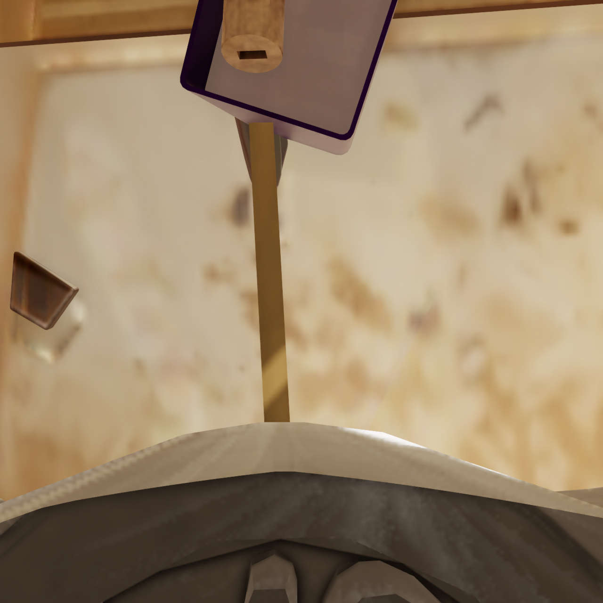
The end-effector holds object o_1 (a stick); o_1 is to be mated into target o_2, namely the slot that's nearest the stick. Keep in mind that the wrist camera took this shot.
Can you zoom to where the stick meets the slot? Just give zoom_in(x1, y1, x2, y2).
zoom_in(150, 0, 350, 200)
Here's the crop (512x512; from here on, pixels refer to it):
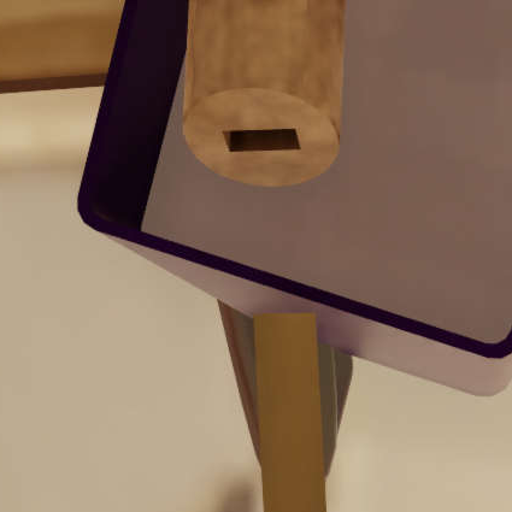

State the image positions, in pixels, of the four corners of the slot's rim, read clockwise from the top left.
(221, 131), (295, 128), (300, 149), (229, 151)

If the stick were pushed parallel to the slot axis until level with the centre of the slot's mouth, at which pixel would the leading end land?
(291, 151)

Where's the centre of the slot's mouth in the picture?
(261, 140)

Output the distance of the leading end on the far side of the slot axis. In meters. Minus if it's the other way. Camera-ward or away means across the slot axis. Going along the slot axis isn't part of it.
+0.0019

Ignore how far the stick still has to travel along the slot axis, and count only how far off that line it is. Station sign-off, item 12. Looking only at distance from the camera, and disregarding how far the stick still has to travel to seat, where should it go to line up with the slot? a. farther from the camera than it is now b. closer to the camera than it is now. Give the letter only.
b

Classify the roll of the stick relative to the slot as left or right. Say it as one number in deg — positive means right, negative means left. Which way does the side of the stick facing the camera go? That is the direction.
+10

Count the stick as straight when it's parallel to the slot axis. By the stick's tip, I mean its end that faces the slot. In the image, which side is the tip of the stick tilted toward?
Left

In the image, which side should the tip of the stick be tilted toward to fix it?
Right

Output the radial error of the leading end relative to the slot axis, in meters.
0.0048
